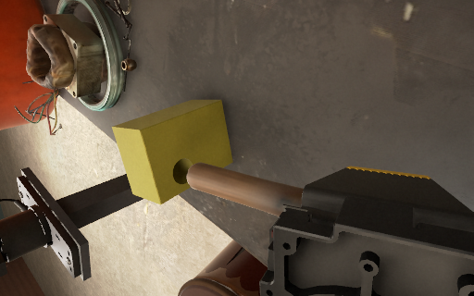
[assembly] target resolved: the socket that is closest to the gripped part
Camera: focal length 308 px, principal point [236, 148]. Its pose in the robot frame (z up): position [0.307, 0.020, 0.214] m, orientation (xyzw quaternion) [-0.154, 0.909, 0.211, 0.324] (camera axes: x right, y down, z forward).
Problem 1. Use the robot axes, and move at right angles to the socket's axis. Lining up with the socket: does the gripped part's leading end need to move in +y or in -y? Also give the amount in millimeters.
2 mm +y
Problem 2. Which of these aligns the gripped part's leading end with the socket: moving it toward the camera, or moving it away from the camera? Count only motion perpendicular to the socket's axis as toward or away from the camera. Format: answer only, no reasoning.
Away
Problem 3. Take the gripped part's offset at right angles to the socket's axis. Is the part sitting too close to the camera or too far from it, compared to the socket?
Too close
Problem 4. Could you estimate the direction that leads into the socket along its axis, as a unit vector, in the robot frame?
[0.94, 0.33, 0.00]
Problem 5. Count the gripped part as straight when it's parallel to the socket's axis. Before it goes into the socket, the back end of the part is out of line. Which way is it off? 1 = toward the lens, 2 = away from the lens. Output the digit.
2
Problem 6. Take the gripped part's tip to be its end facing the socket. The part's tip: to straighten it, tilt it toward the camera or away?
Away, by 5°.
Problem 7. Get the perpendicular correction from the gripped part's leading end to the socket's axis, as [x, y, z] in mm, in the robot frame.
[-0.8, 2.3, -4.9]
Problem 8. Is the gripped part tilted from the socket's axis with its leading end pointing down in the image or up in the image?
Up
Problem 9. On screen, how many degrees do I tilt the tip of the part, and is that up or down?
2°, down
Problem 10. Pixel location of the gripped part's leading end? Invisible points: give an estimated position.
[193, 174]
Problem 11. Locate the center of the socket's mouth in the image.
[183, 171]
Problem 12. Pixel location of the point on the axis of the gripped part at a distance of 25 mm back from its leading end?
[216, 181]
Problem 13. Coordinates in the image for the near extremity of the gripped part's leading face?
[186, 172]
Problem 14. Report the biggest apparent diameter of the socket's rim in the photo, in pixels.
26
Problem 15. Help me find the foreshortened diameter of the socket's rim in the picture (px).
20
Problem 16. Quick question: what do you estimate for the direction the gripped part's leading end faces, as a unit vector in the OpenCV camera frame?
[-0.79, -0.16, 0.60]
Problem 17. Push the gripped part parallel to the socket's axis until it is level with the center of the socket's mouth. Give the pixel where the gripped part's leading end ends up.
[178, 170]
